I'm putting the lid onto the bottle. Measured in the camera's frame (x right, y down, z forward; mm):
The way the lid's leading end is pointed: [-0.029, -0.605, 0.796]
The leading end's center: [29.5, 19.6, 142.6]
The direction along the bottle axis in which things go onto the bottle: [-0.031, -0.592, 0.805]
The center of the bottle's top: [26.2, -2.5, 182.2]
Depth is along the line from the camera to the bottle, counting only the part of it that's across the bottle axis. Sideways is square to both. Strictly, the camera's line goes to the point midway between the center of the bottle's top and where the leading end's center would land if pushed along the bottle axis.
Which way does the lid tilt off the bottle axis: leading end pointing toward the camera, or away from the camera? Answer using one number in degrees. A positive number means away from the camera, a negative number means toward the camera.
-1
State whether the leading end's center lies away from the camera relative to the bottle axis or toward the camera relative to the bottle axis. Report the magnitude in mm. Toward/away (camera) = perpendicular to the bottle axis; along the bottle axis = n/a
4.8 mm toward
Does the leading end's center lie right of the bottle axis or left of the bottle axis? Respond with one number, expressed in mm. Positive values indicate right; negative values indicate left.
3.5
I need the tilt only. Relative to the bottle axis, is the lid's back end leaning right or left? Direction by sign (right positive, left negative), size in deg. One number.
0
